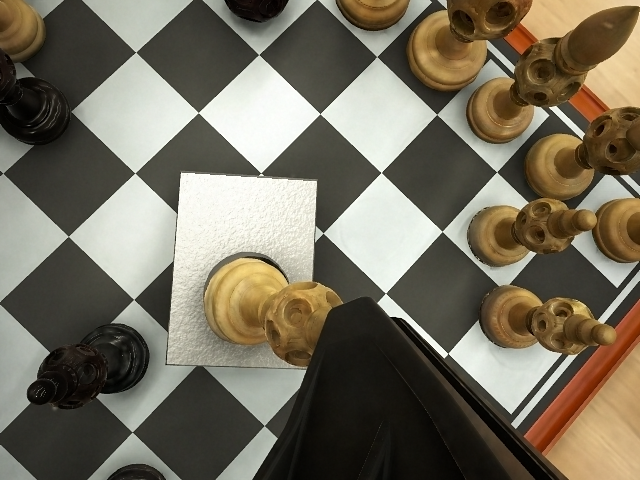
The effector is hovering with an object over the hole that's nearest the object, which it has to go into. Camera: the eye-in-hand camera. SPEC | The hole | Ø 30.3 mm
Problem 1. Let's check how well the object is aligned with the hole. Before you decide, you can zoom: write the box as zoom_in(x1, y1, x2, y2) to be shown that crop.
zoom_in(110, 170, 400, 460)
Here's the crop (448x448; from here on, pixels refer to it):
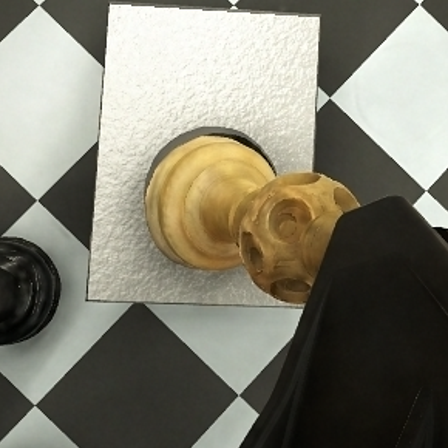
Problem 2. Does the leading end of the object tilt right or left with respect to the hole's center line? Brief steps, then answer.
Leading end at (207, 201)
30 mm back along its center line: (271, 222)
If it were straight, that would be at (195, 208)
The difference has a component of 75.5 px right
At about 5.64 px/mm, that's 75.5 / 5.64 = 13.4 mm
Its back end leans asin(13.4 / 30) = 27° that way, so its leading end points left
Answer: Left
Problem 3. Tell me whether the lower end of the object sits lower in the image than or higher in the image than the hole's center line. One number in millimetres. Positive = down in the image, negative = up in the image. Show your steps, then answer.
Leading end at (207, 201), hole at (211, 193)
Gap along the axis ≈ 7.0 mm
Pushed straight in, it lands at (210, 200)
Its miss has a component of 7.4 px down in the image
Scale that way ≈ 4.45 px/mm
Offset = 7.4 / 4.45 = 1.7 mm
Answer: 1.7
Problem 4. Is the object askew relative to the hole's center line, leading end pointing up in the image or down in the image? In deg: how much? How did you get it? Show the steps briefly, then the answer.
Leading end at (207, 201)
30 mm back along its center line: (271, 222)
If it were straight, that would be at (195, 208)
The difference has a component of 15.0 px down in the image
At about 5.65 px/mm, that's 15.0 / 5.65 = 2.7 mm
Its back end leans asin(2.7 / 30) = 5° that way, so its leading end points up in the image
Answer: Up, 5 degrees
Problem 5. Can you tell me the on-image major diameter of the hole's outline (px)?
138 px
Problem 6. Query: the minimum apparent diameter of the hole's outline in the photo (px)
133 px
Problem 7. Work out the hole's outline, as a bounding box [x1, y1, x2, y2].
[144, 125, 278, 260]
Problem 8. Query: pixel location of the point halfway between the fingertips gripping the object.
(396, 220)
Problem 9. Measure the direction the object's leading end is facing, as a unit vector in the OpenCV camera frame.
[-0.52, -0.01, 0.85]
